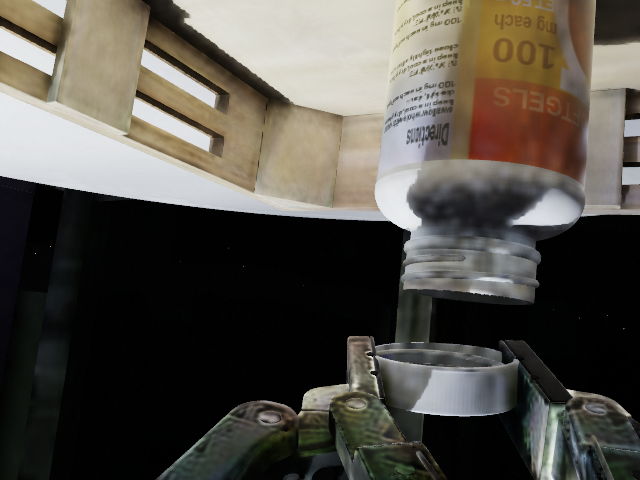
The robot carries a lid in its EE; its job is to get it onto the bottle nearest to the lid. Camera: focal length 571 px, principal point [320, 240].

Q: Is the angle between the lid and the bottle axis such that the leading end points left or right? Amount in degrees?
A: Left, 3.8 degrees
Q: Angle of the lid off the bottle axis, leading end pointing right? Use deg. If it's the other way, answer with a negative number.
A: -3.8
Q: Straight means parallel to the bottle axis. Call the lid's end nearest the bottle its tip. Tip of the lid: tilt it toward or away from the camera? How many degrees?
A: Away, 7.9°
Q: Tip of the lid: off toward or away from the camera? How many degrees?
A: Toward, 7.9°
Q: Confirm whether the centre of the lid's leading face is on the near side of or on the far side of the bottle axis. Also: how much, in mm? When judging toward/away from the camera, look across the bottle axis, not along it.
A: Hard to tell from this view: probably between 4.0 mm to the near side and 11.0 mm to the far side. A closer look or another angle would help.
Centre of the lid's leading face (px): [441, 353]
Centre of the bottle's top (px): [466, 297]
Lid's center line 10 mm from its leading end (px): [440, 390]
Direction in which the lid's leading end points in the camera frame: [0.02, -1.00, 0.03]
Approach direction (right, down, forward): [0.12, -0.98, 0.14]
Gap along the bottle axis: 16.0 mm
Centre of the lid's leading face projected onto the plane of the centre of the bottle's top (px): [446, 295]
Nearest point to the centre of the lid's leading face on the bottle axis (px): [461, 356]
